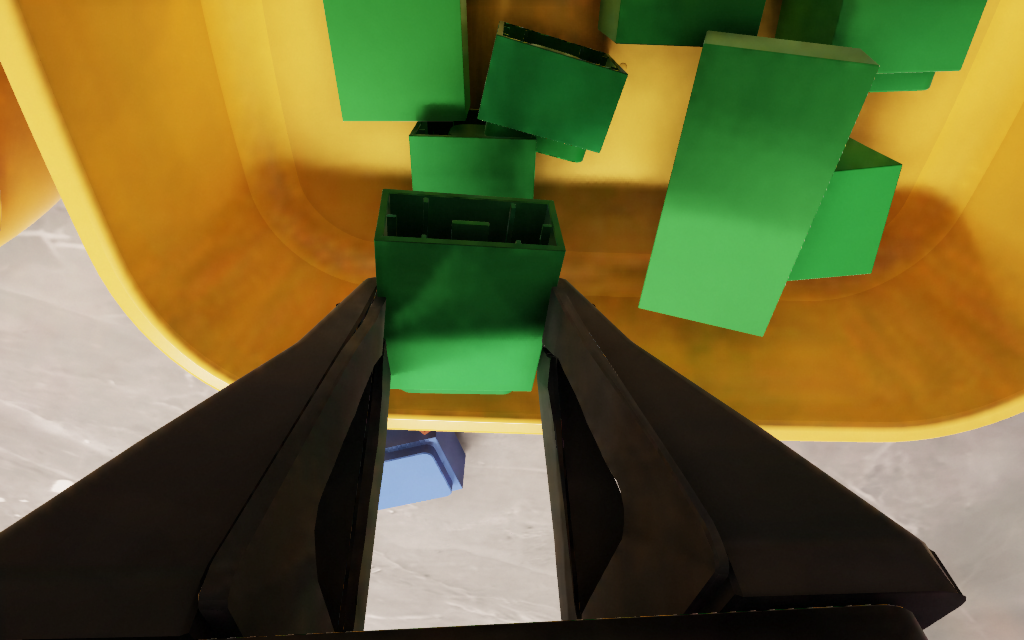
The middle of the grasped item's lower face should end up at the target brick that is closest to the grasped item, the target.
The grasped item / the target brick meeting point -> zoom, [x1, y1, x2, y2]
[350, 50, 750, 450]
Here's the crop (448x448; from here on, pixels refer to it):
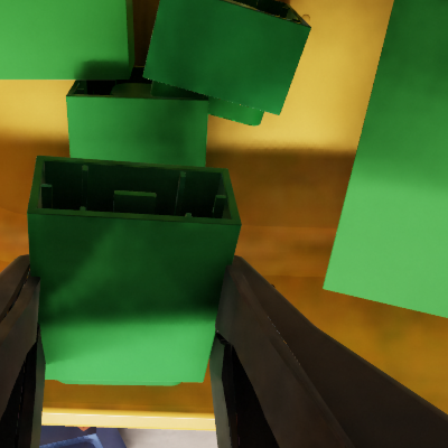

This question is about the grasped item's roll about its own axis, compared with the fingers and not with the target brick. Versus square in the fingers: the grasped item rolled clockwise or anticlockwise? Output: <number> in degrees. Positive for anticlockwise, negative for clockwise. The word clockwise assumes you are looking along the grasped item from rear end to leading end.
-2

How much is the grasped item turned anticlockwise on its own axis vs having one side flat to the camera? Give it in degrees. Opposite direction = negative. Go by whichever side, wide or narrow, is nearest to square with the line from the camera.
-5

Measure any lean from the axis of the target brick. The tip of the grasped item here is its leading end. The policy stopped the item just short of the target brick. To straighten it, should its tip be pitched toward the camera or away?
Its tip should be pitched away from the camera.

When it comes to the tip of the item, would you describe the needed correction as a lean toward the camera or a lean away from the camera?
Away

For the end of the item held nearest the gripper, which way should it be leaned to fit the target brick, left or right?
left

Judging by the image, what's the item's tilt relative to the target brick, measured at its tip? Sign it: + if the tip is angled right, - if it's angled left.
-7°

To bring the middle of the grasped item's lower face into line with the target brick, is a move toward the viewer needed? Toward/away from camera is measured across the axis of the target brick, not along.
No

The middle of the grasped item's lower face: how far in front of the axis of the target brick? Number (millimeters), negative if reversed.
0.7

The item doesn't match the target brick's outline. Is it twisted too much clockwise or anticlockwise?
clockwise

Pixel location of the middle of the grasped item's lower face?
[126, 250]

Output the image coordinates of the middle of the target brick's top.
[138, 179]

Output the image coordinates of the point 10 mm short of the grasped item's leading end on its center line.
[128, 287]

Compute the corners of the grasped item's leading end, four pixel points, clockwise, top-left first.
[36, 154], [228, 167], [195, 323], [43, 319]

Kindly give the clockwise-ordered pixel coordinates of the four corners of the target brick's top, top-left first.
[64, 94], [210, 98], [201, 253], [75, 249]

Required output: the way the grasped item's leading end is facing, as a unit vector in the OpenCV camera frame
[-0.08, -0.70, 0.71]

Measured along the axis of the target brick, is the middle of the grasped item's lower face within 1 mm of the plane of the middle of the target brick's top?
No

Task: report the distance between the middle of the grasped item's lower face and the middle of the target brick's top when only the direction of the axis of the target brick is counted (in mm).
36.9

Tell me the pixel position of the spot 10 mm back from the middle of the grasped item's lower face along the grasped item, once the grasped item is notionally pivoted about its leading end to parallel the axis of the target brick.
[122, 278]

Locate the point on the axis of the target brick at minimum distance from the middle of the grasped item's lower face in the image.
[126, 253]

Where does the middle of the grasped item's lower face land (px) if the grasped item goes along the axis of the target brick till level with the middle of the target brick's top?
[138, 177]
